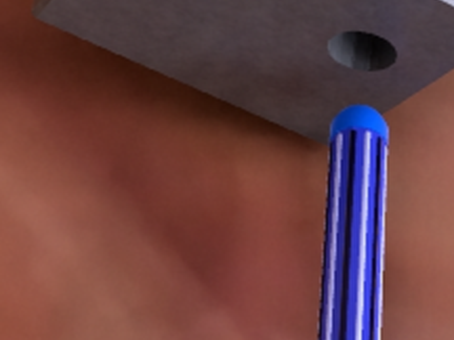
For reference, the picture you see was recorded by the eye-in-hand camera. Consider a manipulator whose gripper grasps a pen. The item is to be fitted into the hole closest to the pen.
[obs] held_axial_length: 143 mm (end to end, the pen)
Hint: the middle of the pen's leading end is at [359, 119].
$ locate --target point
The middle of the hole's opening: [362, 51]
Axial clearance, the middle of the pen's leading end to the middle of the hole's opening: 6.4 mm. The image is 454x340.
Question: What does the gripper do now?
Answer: Tilt the pen's tail end 4° left and 12° farther from the camera, pivoting on its leading end. Shift the pen 0.8 mm left and 4.2 mm closer to the camera. Then guide it straight in.
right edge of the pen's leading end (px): [388, 122]
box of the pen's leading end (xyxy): [330, 99, 388, 138]
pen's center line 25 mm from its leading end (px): [350, 295]
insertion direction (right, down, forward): [0.11, -0.96, 0.27]
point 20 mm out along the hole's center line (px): [340, 207]
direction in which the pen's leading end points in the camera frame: [0.01, -0.89, 0.46]
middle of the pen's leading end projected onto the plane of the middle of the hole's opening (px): [366, 71]
